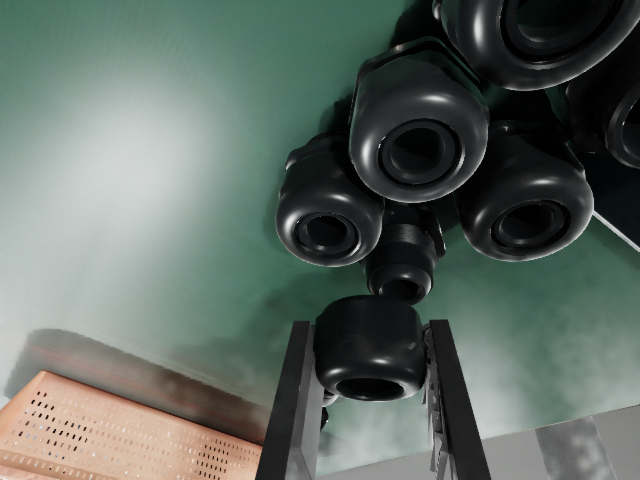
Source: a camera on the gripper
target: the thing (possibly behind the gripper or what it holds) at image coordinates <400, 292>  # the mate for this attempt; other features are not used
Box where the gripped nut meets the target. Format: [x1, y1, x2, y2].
[270, 240, 450, 420]
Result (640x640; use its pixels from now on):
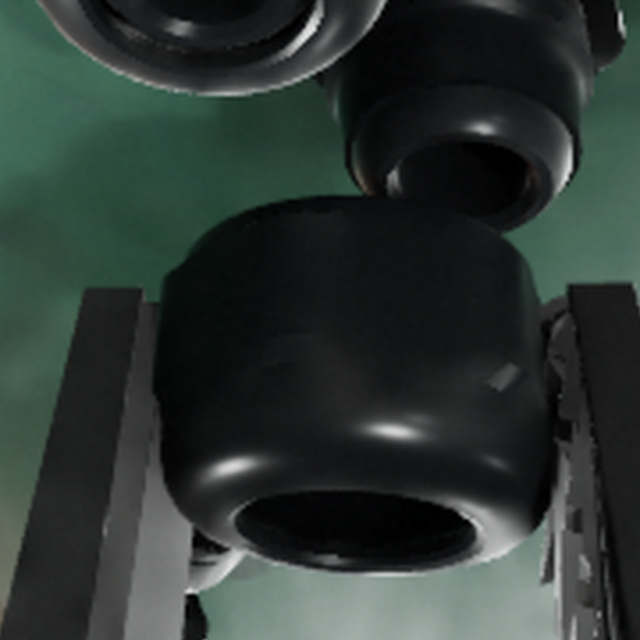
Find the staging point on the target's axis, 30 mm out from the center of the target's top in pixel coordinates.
(477, 433)
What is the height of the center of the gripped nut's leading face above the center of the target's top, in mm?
13.1
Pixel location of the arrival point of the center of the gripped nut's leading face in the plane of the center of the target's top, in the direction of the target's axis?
(354, 186)
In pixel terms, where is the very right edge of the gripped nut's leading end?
(534, 284)
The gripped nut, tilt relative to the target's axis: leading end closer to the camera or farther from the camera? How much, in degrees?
6° closer
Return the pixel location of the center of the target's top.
(462, 188)
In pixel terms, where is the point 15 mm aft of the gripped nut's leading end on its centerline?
(354, 417)
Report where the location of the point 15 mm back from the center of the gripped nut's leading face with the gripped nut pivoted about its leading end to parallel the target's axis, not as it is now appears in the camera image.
(352, 410)
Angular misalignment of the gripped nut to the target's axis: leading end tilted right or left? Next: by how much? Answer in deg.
0°
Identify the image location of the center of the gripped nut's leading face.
(353, 283)
